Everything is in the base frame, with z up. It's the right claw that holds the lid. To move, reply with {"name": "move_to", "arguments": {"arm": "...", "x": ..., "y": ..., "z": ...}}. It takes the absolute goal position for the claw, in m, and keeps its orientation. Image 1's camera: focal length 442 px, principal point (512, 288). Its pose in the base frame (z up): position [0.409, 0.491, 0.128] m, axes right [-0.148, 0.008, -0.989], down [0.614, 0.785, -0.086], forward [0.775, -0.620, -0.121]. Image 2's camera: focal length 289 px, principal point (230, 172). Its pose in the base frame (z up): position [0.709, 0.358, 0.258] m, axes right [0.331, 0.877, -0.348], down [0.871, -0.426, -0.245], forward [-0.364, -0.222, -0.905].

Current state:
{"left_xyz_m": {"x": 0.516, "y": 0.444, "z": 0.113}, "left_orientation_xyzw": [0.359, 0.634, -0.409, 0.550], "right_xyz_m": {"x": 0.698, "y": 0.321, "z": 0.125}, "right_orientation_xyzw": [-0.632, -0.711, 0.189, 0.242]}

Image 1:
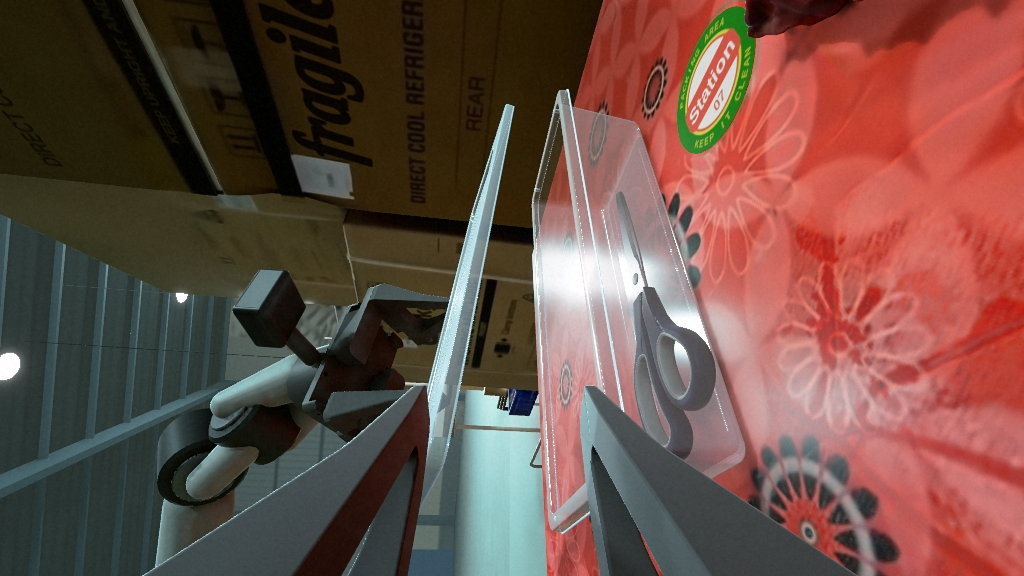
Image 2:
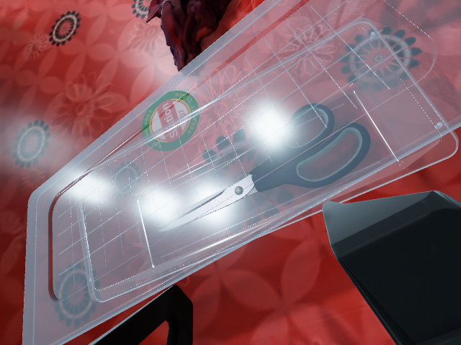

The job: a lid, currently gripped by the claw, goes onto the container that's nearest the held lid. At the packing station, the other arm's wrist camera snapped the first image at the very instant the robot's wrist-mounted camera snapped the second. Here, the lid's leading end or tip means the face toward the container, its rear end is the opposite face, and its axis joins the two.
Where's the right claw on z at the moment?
0.125
